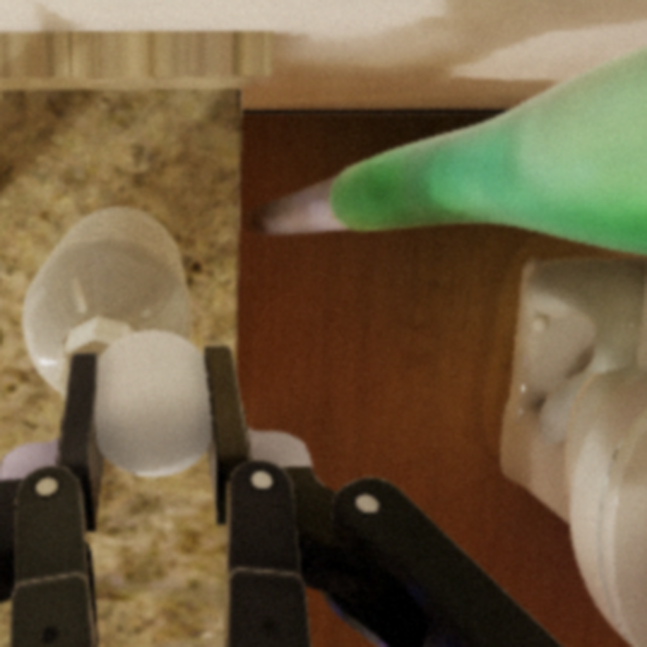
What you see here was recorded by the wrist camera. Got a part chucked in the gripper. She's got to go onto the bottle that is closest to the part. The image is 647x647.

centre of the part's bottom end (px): (152,376)
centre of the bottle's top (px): (98,377)
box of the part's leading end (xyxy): [95, 329, 208, 420]
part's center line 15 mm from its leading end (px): (153,417)
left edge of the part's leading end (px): (95,373)
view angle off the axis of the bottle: 21°
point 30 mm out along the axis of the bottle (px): (88,426)
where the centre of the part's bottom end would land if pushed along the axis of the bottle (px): (151,368)
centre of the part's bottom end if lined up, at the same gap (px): (96,386)
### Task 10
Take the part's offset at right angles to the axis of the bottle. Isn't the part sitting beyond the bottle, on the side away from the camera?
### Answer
No
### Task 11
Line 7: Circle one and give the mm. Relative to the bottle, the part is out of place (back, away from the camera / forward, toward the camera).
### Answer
Forward, toward the camera, 3.6 mm
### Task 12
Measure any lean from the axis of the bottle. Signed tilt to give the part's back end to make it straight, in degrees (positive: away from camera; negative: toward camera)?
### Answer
-17°
